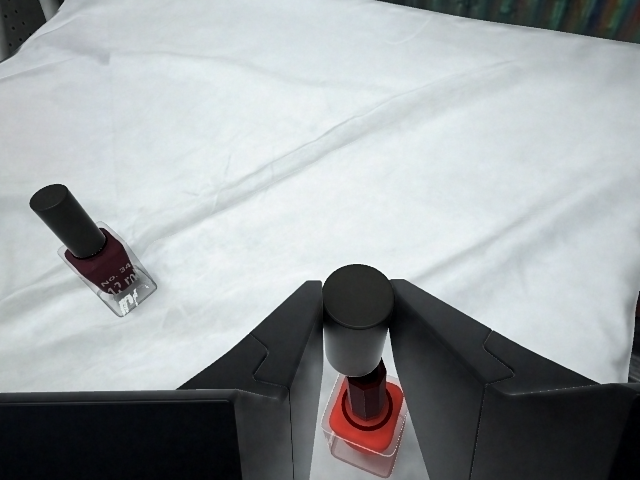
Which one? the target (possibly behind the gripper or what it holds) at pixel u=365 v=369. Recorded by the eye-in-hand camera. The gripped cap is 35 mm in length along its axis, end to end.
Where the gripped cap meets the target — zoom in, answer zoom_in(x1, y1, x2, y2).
zoom_in(280, 230, 440, 390)
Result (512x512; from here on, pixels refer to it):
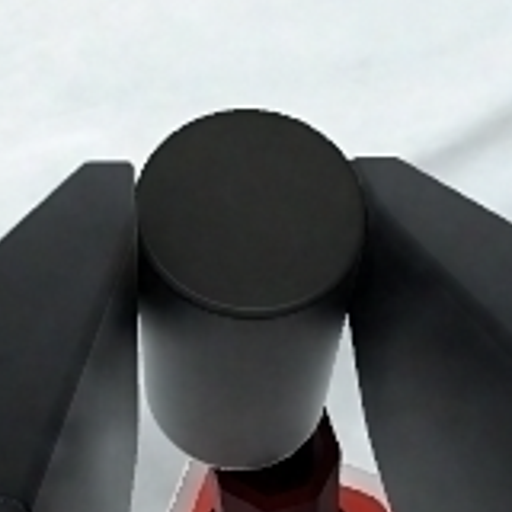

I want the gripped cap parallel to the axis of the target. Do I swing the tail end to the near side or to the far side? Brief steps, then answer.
If it were straight, the gripped cap would be seen about 25° from end-on
It's seen about 21° from end-on
Its tail end leans 25 - 21 = 4° to the near side, so its leading end points to the far side
Answer: far side

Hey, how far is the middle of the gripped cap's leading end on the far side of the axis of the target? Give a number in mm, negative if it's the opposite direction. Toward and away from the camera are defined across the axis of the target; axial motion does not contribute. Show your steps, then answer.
Leading end at [235, 379], target at [272, 445]
Gap along the axis ≈ 6.2 mm
Pushed straight on, it lands at [237, 407]
Its miss has a component of 39.5 px to the far side
Scale that way ≈ 10.14 px/mm
Offset = 39.5 / 10.14 = 3.9 mm
Answer: 3.9

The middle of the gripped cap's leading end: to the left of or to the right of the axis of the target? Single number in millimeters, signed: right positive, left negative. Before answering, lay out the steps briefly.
Leading end at [235, 379], target at [272, 445]
Gap along the axis ≈ 6.2 mm
Pushed straight on, it lands at [237, 407]
Its miss has a component of 31.9 px left
Scale that way ≈ 10.58 px/mm
Offset = 31.9 / 10.58 = 3.0 mm
Answer: -3.0
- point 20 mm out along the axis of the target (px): [267, 350]
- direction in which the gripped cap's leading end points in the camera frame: [0.04, 0.57, 0.82]
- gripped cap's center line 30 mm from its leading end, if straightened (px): [219, 208]
